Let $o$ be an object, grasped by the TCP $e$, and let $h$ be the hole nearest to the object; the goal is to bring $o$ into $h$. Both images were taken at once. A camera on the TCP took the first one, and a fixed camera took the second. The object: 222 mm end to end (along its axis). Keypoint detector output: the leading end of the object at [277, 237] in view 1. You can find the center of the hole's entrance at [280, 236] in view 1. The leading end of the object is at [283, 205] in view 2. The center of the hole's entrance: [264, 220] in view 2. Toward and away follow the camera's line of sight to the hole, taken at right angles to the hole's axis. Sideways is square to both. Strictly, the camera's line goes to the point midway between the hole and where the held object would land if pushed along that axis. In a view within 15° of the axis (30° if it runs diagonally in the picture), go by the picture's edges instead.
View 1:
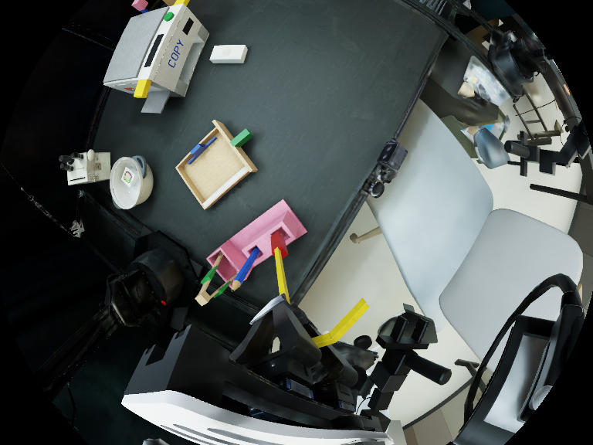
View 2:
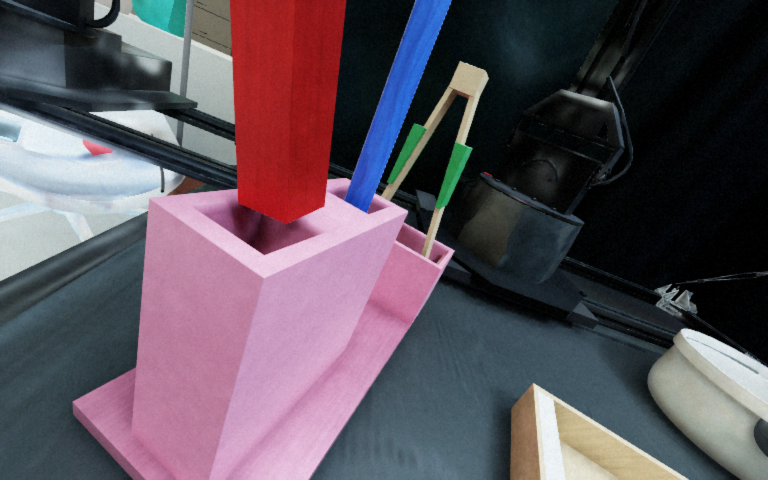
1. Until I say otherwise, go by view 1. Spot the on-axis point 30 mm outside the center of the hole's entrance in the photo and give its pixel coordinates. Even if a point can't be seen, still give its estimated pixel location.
[277, 242]
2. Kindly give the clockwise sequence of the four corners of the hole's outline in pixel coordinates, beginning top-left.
[270, 234], [281, 226], [290, 237], [278, 245]
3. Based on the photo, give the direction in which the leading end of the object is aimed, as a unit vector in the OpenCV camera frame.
[-0.14, -0.28, 0.95]
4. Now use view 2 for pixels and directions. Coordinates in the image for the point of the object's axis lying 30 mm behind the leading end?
[288, 73]
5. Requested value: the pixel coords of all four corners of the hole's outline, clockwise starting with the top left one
[193, 206], [265, 196], [323, 231], [264, 253]
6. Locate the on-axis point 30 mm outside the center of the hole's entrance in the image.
[295, 98]
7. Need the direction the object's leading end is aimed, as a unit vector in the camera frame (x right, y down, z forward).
[-0.19, 0.86, 0.47]
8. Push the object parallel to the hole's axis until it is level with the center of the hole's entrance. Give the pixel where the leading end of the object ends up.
[279, 221]
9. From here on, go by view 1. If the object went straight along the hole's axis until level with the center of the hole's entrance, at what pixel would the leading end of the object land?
[277, 236]
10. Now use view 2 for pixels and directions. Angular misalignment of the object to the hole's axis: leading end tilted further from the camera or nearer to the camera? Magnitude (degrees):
further, 1.4°
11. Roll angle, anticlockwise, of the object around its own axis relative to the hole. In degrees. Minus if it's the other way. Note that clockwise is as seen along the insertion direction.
+1.2
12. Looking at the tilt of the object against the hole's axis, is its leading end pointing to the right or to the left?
right
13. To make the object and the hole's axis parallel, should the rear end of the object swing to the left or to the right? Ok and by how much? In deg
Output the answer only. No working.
right, 11.4°
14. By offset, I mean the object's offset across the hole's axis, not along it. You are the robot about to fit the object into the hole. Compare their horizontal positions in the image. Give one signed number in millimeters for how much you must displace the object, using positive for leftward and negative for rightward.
+3.4 mm
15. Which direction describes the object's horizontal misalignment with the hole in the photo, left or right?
Right
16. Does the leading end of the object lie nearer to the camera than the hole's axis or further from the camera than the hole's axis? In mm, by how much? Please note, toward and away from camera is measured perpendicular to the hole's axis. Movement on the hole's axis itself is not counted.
further, 1.4 mm
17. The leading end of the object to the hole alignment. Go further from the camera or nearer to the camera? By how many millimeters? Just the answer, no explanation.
nearer, 1.4 mm
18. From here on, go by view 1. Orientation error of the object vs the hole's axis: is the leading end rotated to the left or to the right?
left
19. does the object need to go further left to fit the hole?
no
